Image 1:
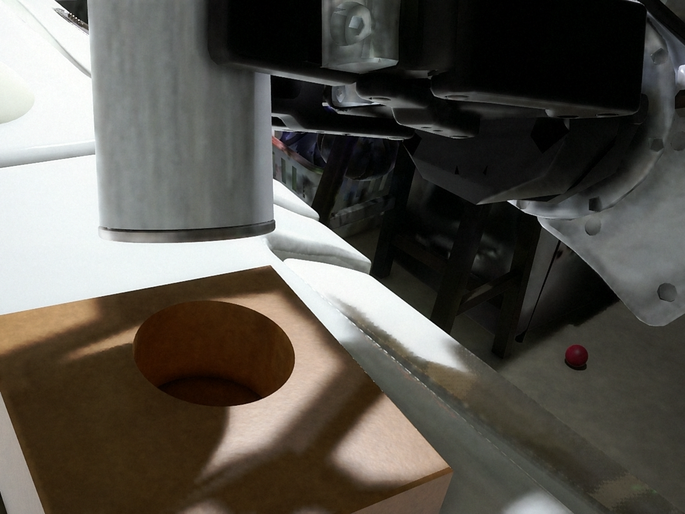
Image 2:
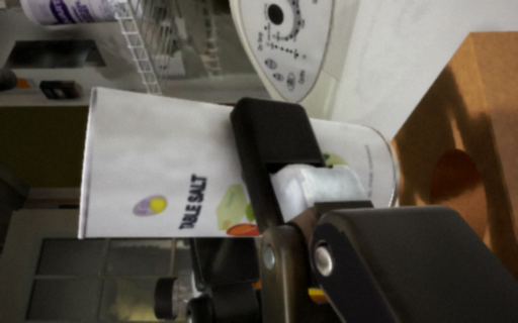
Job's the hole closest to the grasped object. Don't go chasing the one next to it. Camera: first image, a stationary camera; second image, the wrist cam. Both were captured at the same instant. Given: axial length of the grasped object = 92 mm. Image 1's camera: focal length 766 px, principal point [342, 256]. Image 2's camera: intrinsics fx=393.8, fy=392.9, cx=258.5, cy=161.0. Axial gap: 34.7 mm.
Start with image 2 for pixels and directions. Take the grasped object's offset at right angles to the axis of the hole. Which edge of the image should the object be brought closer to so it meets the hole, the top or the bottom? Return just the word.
bottom

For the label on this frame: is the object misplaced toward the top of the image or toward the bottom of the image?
Top

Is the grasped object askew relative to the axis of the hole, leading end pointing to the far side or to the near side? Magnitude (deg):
Far side, 26°

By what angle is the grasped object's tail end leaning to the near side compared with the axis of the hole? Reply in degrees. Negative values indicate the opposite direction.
26

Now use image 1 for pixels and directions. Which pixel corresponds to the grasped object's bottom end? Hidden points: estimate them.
[188, 232]

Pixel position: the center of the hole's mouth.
[215, 349]

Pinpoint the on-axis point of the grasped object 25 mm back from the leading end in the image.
[183, 125]

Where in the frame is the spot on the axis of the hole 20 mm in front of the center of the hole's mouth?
[222, 286]

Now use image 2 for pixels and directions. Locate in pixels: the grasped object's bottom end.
[358, 181]

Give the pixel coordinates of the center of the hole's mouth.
[453, 205]

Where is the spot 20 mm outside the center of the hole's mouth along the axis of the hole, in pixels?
[398, 206]

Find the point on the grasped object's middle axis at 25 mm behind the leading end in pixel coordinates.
[299, 176]

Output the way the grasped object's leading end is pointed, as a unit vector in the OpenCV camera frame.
[0.91, 0.09, 0.42]

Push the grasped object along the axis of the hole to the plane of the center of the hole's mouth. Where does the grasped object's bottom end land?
[454, 180]

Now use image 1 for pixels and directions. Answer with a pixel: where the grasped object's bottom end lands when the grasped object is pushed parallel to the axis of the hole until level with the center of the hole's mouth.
[179, 347]
